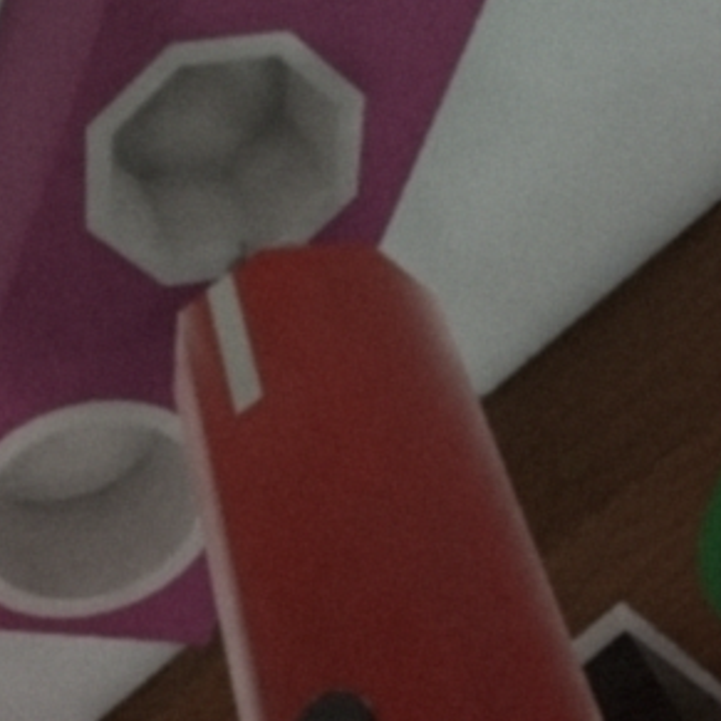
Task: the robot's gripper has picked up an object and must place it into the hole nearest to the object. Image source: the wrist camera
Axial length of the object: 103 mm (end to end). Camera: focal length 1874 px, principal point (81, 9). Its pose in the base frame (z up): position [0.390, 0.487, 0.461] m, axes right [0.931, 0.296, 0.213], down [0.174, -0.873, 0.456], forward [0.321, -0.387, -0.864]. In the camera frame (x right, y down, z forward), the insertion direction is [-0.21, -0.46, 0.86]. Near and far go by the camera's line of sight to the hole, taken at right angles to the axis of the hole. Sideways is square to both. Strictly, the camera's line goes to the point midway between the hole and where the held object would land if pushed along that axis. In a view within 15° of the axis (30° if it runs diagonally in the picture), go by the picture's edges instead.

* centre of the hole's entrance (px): (225, 162)
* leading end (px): (282, 267)
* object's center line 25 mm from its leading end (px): (320, 398)
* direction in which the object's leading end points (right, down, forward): [-0.10, -0.55, 0.83]
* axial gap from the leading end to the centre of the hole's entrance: 23.6 mm
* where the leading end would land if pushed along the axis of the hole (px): (233, 176)
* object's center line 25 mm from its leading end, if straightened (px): (342, 381)

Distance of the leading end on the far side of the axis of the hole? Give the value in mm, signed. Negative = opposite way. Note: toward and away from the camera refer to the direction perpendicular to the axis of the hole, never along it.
3.0

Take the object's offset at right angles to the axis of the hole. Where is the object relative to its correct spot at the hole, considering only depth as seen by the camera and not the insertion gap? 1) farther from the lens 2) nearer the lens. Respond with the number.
1

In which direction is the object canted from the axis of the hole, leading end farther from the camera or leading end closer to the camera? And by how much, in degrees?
2° closer

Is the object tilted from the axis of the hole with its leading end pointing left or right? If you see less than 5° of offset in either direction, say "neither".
right

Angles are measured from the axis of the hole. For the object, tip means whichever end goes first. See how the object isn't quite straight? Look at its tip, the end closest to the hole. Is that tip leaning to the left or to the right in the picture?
Right

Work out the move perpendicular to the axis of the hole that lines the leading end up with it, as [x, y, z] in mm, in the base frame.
[-2.2, 2.1, 0.0]

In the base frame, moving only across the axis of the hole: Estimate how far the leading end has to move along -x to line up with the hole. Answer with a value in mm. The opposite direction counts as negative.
2.2

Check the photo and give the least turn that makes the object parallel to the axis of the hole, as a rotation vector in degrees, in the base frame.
[-7, 4, 0]
